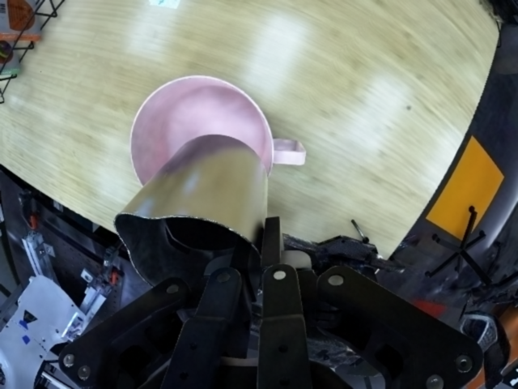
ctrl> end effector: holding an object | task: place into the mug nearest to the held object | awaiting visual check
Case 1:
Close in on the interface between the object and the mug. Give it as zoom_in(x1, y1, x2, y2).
zoom_in(90, 0, 370, 280)
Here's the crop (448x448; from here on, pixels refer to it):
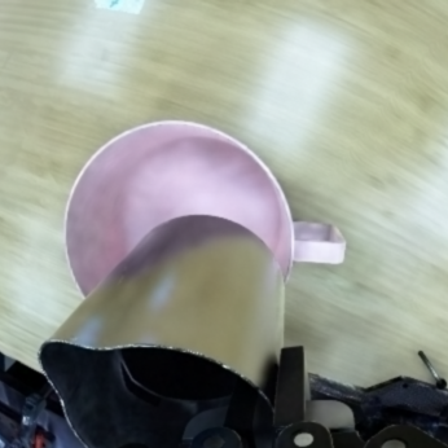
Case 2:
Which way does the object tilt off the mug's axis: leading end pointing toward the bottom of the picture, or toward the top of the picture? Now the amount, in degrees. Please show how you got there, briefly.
Leading end at (203, 289)
50 mm back along its center line: (185, 358)
If it were straight, that would be at (179, 341)
The difference has a component of 18.2 px toward the bottom of the picture
At about 2.43 px/mm, that's 18.2 / 2.43 = 7.5 mm
Its rear end leans asin(7.5 / 50) = 9° that way, so its leading end points toward the top of the picture
=> up, 9 degrees
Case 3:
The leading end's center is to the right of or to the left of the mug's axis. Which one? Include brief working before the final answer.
Leading end at (203, 289), mug at (169, 246)
Gap along the axis ≈ 16.7 mm
Pushed straight in, it lands at (209, 277)
Its miss has a component of 37.2 px to the right
Scale that way ≈ 1.91 px/mm
Offset = 37.2 / 1.91 = 19.5 mm
=> right
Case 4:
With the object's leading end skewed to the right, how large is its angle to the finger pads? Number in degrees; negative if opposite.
-3
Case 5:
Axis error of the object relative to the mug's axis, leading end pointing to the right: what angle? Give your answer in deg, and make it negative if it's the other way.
-1
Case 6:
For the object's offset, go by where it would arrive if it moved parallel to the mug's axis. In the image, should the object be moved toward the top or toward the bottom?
Top
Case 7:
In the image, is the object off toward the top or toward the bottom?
Bottom
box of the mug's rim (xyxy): [67, 124, 290, 350]
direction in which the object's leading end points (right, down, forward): [-0.01, -0.55, 0.84]
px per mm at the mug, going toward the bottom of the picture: 1.9
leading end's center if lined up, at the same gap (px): (160, 255)
